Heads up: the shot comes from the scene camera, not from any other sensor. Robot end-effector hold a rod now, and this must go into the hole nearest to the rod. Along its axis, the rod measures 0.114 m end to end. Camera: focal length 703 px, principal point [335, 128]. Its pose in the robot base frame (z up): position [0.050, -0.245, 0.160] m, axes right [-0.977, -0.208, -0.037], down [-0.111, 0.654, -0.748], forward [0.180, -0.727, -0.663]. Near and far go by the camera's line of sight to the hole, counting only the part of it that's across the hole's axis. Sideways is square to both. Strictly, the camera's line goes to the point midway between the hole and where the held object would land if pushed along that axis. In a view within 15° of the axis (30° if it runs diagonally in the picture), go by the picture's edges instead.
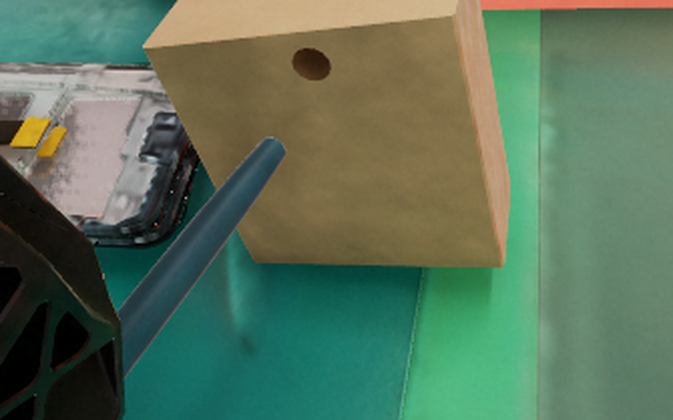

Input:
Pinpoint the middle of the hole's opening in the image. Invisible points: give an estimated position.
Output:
[311, 64]
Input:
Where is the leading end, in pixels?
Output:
[276, 144]
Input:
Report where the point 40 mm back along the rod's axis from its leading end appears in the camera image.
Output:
[140, 318]
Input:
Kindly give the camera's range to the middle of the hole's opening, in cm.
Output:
14.8 cm
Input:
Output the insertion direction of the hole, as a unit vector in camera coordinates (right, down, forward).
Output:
[0.24, -0.65, 0.72]
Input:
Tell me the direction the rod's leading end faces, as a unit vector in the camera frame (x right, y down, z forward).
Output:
[0.45, -0.63, 0.64]
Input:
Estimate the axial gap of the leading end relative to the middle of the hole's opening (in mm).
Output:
25.0 mm
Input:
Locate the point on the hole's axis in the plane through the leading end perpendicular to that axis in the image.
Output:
[275, 144]
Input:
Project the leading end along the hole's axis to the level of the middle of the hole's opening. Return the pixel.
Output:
[312, 65]
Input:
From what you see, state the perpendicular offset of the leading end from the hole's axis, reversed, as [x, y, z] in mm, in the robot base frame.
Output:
[0.2, 0.0, 0.1]
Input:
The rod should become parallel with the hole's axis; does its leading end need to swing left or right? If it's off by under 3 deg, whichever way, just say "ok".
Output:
Left
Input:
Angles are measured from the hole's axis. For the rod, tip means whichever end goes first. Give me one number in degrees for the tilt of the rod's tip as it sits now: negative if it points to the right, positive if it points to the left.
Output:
-11.0°
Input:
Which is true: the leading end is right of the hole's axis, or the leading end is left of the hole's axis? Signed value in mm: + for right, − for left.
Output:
+0.2
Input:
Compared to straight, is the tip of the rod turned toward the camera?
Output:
Yes
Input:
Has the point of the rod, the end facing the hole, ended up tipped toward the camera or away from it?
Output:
Toward the camera
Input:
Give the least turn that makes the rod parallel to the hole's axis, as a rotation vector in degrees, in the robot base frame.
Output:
[2, 0, 13]
